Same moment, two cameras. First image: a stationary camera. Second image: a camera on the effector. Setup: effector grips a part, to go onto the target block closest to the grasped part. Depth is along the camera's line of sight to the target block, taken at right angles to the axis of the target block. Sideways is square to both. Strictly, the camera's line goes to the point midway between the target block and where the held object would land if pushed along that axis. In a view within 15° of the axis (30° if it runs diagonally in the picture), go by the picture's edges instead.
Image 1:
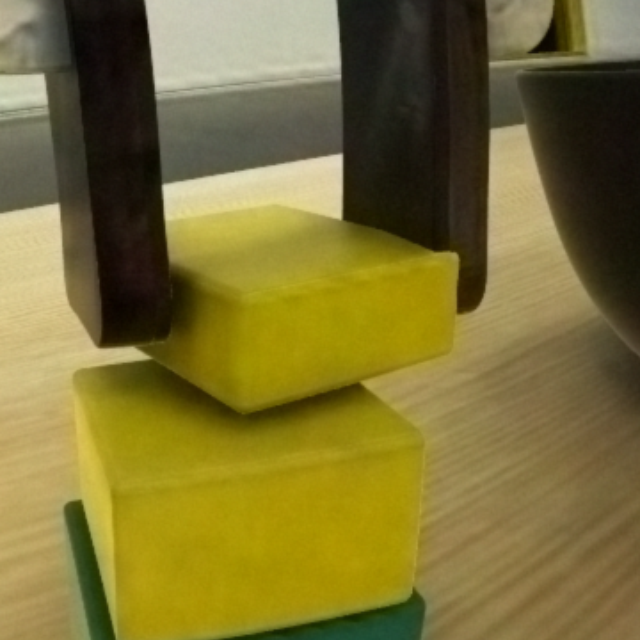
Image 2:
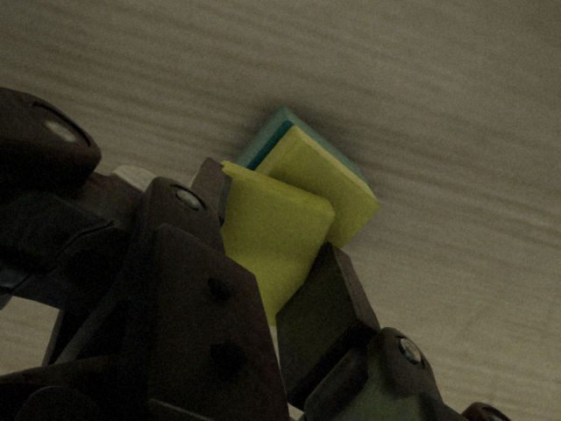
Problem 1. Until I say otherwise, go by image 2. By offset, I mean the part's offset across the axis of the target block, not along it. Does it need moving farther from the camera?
No.
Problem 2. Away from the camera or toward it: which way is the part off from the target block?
away
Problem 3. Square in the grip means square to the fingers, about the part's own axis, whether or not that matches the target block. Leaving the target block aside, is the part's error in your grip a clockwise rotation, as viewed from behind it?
No
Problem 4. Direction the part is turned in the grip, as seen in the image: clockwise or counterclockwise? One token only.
counterclockwise
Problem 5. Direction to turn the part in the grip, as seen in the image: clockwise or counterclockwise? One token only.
clockwise
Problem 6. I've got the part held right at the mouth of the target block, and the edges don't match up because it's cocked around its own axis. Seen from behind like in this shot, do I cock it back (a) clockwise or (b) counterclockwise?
a
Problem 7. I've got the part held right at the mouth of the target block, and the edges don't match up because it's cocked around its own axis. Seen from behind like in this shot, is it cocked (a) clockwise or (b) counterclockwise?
b
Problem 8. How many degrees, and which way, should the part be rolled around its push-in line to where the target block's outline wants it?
17.4° clockwise.
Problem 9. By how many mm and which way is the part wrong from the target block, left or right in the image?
12.2 mm left
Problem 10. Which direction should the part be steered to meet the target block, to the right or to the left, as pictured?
It should be steered to the right.
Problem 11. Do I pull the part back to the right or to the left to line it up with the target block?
right
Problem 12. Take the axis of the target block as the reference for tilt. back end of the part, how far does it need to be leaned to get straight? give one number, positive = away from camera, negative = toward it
+4.2°
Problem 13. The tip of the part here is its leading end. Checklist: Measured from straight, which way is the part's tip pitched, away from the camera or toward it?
The tip is pitched 4.2° away from the camera.
